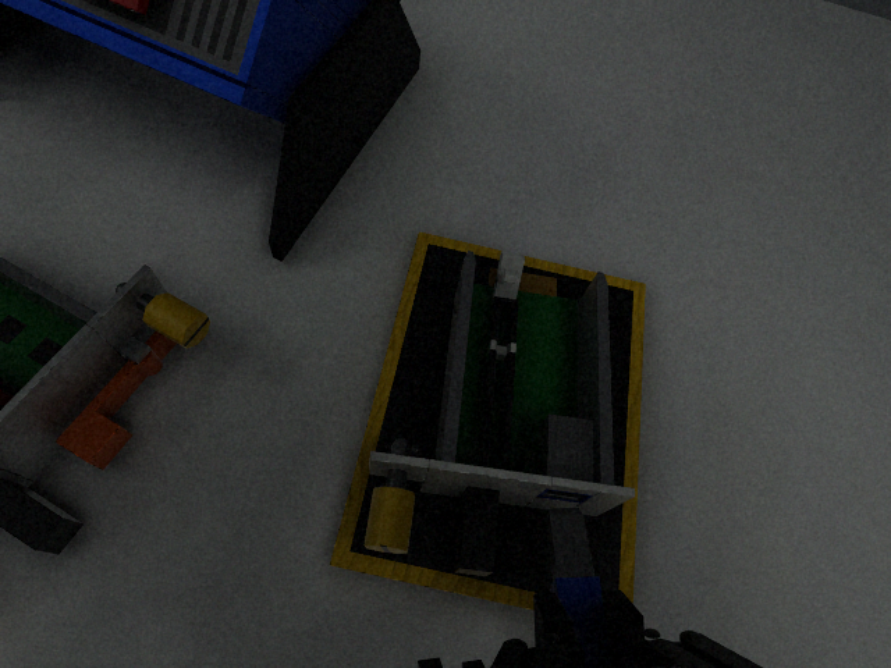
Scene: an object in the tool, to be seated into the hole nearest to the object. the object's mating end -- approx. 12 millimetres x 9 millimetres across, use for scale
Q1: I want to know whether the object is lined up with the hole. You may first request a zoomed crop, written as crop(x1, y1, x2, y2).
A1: crop(440, 438, 670, 668)
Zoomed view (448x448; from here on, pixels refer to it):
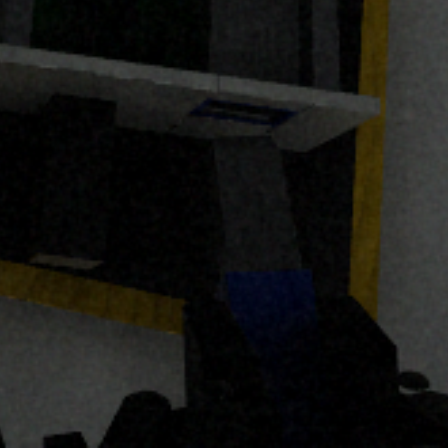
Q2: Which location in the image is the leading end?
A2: (239, 142)
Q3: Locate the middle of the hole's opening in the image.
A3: (243, 113)
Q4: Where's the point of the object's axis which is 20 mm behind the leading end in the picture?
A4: (257, 259)
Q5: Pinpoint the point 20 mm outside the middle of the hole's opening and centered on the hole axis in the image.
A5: (242, 228)
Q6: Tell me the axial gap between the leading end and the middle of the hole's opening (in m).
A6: 0.006
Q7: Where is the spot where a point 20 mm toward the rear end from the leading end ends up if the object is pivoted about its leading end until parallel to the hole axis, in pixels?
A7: (238, 262)
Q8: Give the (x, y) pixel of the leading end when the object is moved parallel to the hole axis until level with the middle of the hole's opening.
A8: (239, 108)
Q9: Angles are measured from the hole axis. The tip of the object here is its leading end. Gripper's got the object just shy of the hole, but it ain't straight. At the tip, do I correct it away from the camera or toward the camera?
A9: Toward
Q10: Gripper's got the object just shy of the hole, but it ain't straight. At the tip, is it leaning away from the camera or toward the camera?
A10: Away
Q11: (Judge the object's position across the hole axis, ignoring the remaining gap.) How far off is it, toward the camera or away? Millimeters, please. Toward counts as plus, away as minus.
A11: +3 mm
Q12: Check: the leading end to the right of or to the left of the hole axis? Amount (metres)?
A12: 0.001 m left
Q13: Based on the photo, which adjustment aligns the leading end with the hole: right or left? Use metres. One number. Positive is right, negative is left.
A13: 0.001
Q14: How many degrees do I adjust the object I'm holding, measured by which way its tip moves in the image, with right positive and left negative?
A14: 9°
